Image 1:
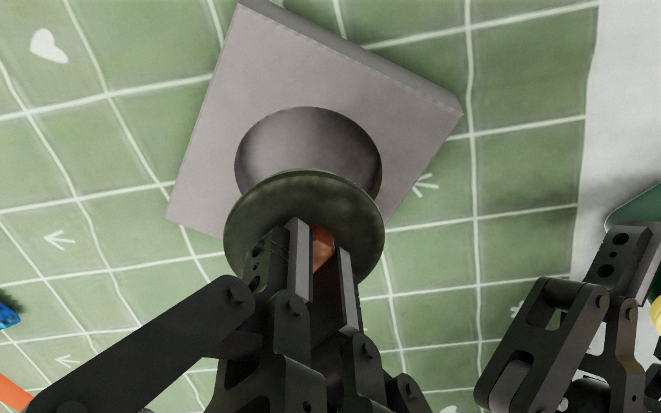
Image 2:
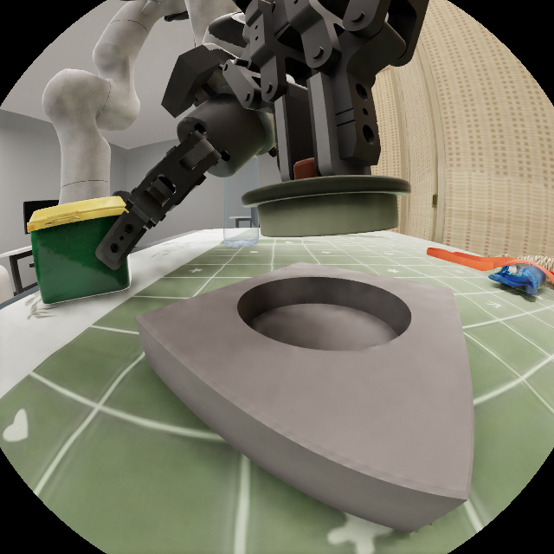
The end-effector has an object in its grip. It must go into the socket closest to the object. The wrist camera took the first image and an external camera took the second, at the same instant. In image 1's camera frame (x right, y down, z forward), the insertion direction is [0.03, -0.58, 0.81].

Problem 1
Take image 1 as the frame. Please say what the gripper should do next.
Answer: Swing the object's rear end 6° left and 2° away from the camera, pivoting on its leading end. Shift the object 5 mm towards the camera. Then slide it straight in.
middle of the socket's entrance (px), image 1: (308, 175)
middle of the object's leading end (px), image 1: (303, 222)
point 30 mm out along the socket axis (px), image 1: (303, 217)
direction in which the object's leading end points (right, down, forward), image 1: [-0.09, -0.56, 0.83]
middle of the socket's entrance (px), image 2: (325, 300)
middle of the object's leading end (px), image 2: (329, 227)
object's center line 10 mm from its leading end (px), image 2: (326, 199)
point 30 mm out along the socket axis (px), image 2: (329, 216)
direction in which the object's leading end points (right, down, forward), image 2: [0.12, 0.95, 0.28]
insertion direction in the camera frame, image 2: [0.00, 0.96, 0.28]
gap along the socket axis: 26 mm
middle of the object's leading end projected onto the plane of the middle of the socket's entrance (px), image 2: (326, 295)
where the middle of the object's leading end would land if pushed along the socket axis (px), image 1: (307, 185)
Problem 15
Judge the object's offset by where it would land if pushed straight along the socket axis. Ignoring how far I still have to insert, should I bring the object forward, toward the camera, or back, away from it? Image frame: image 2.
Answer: I should bring it forward.
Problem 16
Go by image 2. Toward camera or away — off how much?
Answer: 5 mm away from the camera.
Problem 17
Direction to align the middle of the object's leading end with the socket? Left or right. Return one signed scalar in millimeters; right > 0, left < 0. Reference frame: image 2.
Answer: 0
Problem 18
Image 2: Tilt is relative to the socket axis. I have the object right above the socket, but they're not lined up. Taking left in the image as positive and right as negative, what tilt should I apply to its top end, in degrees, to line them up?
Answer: -6°
